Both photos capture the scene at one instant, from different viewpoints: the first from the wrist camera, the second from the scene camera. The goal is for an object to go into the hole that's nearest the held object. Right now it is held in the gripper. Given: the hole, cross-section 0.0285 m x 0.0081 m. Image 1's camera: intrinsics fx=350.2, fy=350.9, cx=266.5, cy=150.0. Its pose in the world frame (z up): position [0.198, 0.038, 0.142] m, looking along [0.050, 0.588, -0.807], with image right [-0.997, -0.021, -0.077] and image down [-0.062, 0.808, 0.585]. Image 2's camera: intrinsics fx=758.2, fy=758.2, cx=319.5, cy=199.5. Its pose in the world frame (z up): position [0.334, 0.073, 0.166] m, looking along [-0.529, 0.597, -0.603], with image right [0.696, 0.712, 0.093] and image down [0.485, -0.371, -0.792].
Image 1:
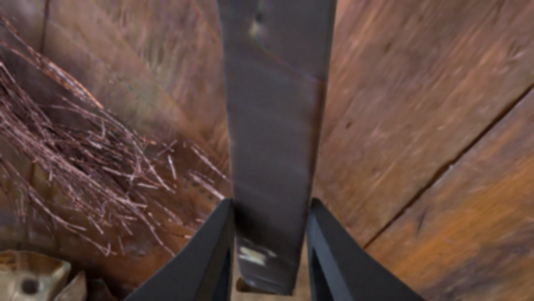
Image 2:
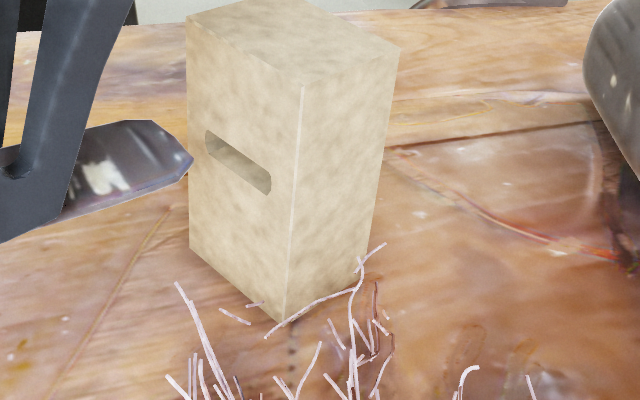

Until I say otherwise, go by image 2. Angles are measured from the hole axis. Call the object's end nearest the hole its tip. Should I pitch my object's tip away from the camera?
No.
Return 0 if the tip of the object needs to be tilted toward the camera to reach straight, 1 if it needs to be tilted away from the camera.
0
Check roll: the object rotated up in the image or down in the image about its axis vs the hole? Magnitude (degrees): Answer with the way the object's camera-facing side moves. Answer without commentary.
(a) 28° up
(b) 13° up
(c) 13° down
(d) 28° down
c
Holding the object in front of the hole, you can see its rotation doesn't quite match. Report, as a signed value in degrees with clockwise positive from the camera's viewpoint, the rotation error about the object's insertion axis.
+13 degrees
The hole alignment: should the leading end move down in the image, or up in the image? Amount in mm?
10.0 mm down
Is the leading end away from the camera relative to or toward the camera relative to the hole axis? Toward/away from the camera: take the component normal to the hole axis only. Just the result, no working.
toward
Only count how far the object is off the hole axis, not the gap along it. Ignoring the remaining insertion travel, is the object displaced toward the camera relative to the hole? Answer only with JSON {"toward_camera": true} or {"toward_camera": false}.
{"toward_camera": true}
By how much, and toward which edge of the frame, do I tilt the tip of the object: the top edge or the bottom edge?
5° toward the top edge
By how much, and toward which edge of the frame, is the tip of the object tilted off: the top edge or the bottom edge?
5° toward the bottom edge
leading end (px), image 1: [265, 288]
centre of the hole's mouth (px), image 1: [266, 286]
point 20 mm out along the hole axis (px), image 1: [267, 259]
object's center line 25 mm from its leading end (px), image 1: [266, 254]
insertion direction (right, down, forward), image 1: [-0.02, 0.81, 0.59]
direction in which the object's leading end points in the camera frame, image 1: [-0.01, 0.74, 0.67]
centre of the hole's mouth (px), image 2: [236, 162]
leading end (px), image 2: [179, 144]
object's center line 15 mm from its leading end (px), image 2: [127, 159]
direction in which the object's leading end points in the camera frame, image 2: [0.70, -0.28, 0.66]
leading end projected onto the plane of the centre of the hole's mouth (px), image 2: [237, 121]
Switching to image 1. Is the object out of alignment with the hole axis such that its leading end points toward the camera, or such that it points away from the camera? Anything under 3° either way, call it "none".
away
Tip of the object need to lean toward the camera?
Yes
